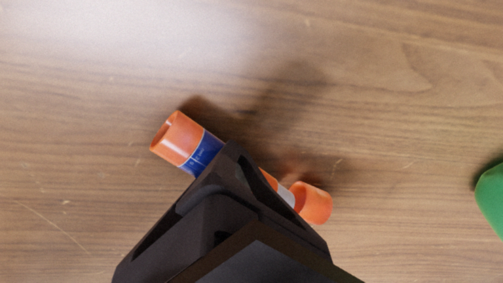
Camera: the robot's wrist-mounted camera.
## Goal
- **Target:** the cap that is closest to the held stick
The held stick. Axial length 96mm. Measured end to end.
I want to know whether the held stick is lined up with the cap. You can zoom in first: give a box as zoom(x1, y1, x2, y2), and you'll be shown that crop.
zoom(150, 80, 340, 270)
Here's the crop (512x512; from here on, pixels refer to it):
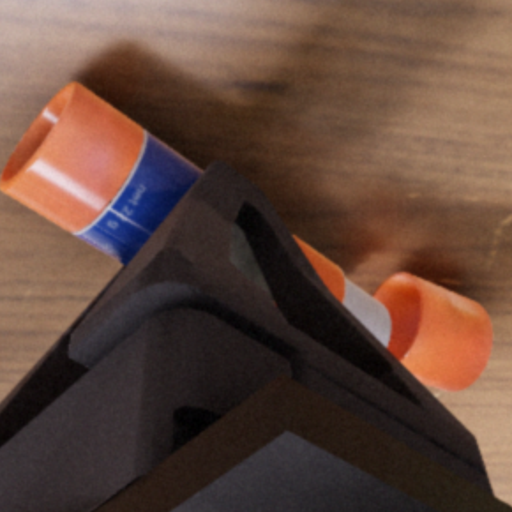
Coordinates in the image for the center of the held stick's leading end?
x=355, y=342
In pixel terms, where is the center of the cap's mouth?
x=390, y=320
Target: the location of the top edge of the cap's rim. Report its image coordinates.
x=404, y=275
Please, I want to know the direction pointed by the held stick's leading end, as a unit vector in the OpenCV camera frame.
[0.72, 0.54, 0.42]
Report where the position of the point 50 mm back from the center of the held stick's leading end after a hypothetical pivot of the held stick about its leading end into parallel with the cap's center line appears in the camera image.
x=182, y=282
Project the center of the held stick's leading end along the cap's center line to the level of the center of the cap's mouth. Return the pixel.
x=390, y=354
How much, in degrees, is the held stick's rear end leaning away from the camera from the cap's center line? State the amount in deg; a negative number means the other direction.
-6
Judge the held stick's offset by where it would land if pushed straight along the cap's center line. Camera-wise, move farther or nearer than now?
Farther
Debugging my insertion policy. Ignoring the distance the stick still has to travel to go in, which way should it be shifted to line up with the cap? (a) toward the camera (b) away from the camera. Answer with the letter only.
b
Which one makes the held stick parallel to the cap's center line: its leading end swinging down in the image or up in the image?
up
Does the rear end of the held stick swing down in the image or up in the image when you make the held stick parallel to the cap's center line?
down
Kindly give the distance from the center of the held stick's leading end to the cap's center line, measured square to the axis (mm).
9.8 mm
